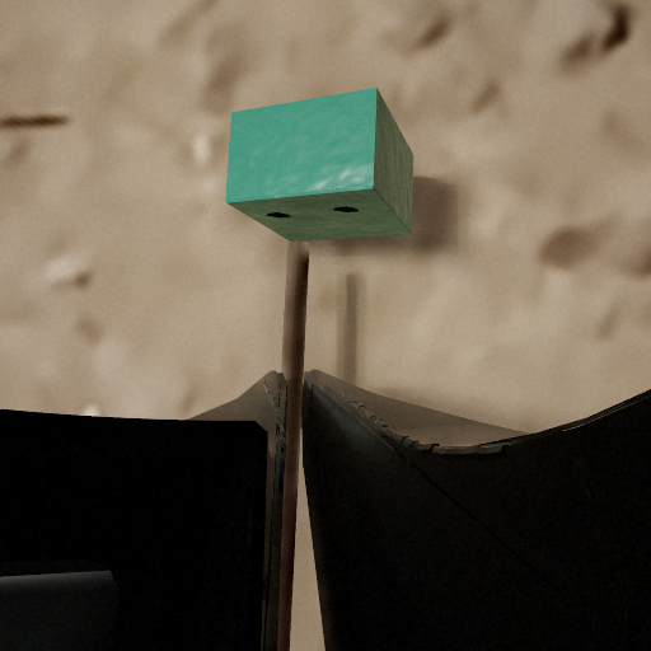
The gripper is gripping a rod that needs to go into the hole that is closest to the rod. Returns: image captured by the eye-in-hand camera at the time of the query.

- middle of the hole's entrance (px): (277, 215)
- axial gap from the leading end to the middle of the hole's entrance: 6 mm
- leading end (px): (299, 242)
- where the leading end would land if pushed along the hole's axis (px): (300, 217)
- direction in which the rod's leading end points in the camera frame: [0.05, -0.99, 0.10]
